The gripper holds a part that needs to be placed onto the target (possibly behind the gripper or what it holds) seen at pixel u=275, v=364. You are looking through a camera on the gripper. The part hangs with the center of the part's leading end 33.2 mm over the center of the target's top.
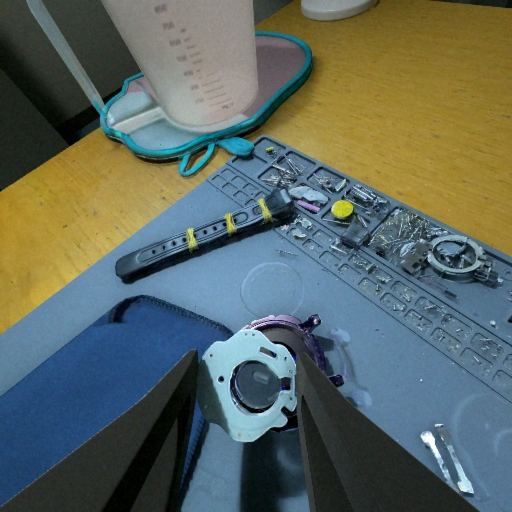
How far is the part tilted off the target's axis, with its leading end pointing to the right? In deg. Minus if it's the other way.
-9.3

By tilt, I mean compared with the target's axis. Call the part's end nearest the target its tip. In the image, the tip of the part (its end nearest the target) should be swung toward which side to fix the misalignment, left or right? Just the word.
right

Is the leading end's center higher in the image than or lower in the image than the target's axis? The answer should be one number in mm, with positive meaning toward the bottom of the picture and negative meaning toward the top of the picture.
11.4

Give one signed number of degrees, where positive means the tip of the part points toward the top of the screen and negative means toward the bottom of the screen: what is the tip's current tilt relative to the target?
14.3

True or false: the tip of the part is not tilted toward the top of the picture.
False

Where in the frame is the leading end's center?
(247, 381)

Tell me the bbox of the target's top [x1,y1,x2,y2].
[238, 327, 313, 407]

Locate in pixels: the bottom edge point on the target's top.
(276, 407)

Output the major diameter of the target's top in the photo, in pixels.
80 px

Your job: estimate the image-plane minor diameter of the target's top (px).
74 px

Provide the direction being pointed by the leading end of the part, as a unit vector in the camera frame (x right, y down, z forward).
[0.01, 0.29, 0.96]

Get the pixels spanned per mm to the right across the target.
2.0

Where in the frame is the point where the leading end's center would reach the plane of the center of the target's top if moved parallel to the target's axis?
(261, 389)

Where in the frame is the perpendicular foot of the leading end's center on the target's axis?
(265, 350)
